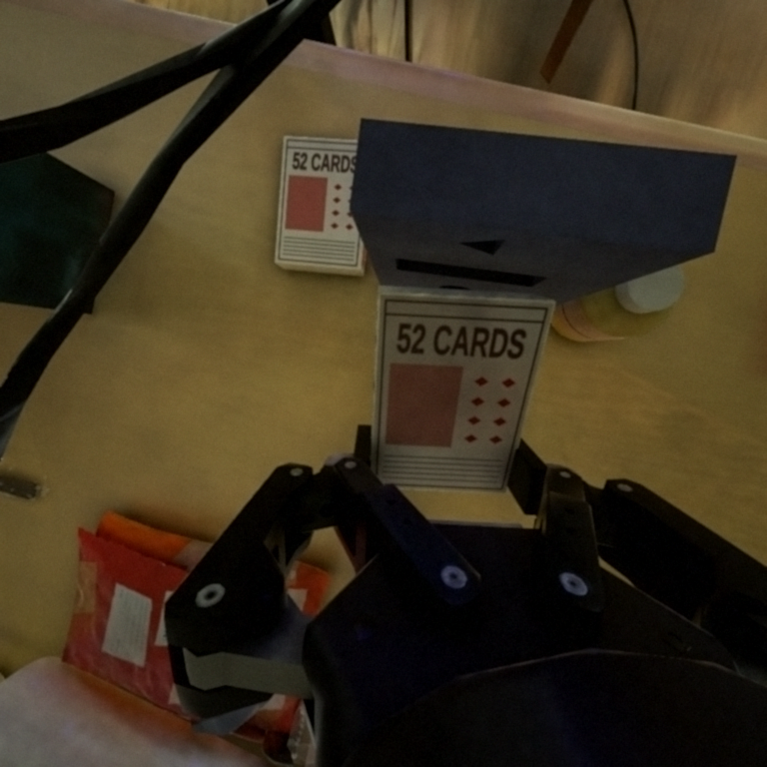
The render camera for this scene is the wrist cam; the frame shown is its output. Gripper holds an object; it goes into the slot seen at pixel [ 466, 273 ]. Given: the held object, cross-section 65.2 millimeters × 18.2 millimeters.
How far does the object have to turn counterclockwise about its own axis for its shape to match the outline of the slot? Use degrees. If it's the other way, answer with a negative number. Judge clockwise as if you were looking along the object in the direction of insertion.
6
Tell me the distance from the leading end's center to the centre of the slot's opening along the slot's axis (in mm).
14.6 mm
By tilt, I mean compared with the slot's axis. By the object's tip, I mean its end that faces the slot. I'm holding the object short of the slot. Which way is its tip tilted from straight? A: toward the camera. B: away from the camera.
A
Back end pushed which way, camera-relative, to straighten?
Toward the camera.
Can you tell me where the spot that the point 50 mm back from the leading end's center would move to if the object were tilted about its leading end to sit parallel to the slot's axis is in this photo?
[441, 418]
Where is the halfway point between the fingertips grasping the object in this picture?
[434, 441]
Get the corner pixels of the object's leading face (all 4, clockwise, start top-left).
[378, 285], [536, 293], [557, 301], [377, 291]
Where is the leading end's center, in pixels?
[462, 292]
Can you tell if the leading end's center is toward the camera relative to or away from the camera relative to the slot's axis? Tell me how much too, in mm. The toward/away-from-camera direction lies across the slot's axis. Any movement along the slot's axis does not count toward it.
toward, 27.6 mm
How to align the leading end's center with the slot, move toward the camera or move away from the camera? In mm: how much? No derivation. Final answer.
away, 27.6 mm
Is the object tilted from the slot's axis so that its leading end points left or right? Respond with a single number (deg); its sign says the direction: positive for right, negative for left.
-1
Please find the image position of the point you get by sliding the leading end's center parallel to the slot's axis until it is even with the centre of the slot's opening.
[468, 253]
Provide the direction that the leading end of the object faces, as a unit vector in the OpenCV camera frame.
[0.05, -0.91, -0.40]
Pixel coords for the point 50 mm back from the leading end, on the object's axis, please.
[445, 407]
